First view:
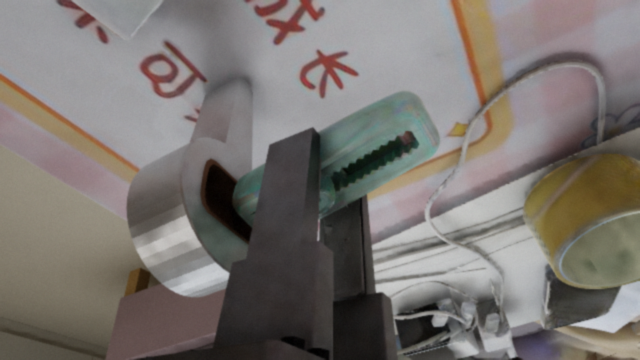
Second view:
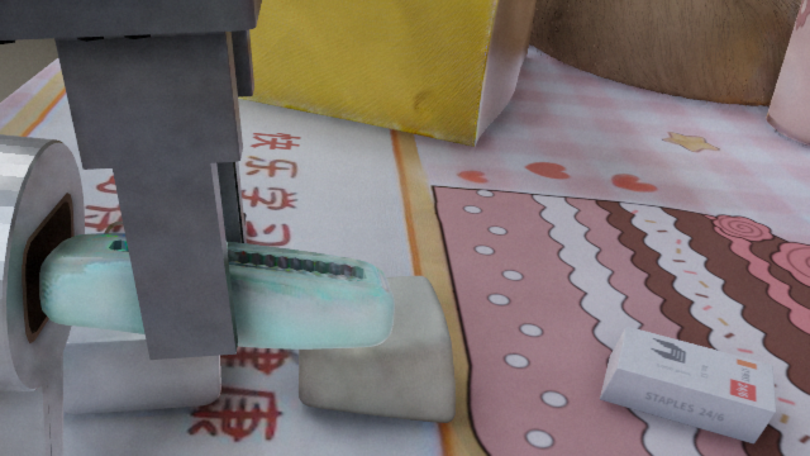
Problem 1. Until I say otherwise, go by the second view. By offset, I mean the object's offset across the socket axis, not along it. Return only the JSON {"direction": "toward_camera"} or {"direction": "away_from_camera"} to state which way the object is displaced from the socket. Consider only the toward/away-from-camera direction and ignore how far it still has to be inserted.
{"direction": "toward_camera"}
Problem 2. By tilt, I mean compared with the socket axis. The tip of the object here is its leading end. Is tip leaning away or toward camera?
toward
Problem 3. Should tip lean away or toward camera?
away
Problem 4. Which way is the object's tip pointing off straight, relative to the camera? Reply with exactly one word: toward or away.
toward
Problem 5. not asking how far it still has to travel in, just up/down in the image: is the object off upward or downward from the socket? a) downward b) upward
a
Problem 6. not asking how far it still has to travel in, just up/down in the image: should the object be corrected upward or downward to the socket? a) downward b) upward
b
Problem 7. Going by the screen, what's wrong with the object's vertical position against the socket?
It's low
